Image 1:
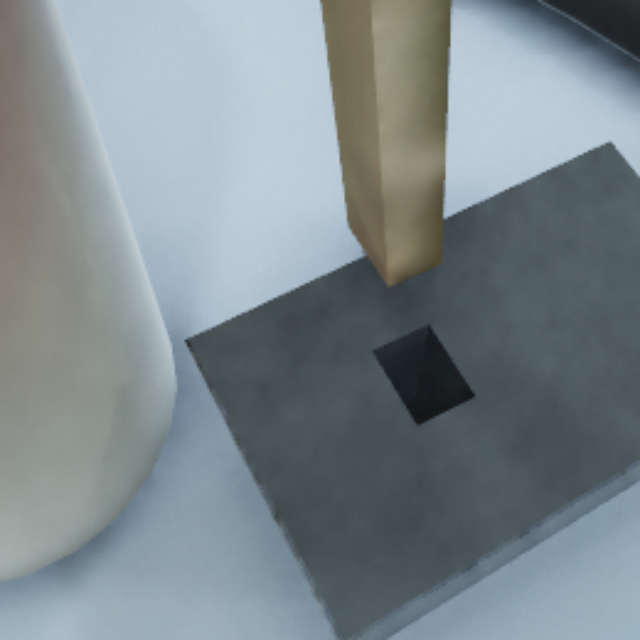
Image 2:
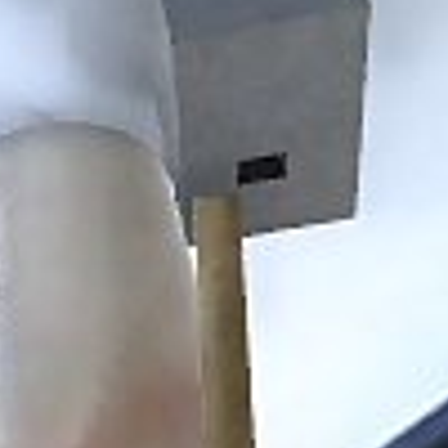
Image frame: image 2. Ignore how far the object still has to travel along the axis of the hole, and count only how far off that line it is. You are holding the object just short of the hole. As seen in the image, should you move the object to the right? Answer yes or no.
Yes

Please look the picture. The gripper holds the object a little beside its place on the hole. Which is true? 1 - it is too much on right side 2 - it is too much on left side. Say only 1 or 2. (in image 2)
2

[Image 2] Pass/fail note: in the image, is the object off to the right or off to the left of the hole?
Off to the left

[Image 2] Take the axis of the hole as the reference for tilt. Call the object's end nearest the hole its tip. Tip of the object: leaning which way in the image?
Right

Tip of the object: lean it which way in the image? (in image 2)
Left

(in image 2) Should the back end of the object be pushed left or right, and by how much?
Right, 8.0°

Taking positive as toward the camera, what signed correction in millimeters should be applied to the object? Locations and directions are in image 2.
-3.7 mm
